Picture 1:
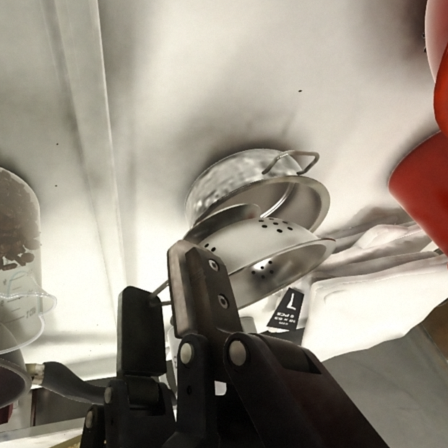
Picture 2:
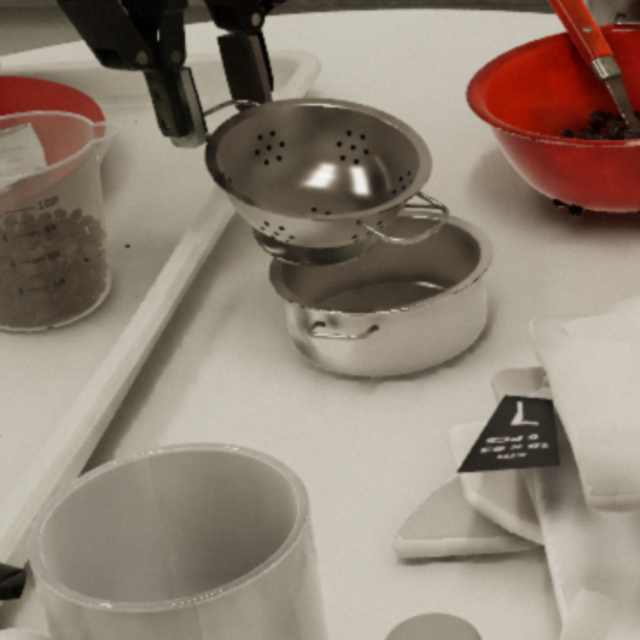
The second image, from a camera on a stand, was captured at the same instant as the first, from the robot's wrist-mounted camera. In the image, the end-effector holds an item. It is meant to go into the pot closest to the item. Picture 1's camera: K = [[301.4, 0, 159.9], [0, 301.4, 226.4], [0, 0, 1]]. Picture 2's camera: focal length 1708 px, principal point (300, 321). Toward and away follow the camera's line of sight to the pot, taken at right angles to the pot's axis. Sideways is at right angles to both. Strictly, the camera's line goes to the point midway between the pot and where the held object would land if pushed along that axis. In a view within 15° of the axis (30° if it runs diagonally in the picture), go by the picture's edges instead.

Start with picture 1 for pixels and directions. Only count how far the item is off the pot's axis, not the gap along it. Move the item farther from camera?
Yes
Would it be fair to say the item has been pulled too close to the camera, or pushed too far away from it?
pulled
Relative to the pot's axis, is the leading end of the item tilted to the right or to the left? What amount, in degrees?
left, 7°
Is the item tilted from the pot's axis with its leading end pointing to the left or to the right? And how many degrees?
left, 7°
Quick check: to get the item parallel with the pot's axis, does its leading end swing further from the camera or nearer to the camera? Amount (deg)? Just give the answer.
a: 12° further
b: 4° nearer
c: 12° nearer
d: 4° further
a
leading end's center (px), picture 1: (219, 231)
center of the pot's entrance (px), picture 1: (257, 230)
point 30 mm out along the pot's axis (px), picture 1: (274, 267)
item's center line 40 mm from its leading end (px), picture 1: (251, 288)
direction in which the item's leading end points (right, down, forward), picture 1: [-0.37, -0.80, 0.47]
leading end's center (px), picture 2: (314, 230)
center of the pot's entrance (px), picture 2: (380, 258)
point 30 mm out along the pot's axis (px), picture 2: (372, 197)
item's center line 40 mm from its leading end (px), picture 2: (318, 156)
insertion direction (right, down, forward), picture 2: [0.13, 0.87, 0.47]
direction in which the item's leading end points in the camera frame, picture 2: [-0.04, 0.79, 0.61]
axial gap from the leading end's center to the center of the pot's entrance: 7 mm
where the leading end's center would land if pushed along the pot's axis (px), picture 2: (316, 245)
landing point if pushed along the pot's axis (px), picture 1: (216, 222)
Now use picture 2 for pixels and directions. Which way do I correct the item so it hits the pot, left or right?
right
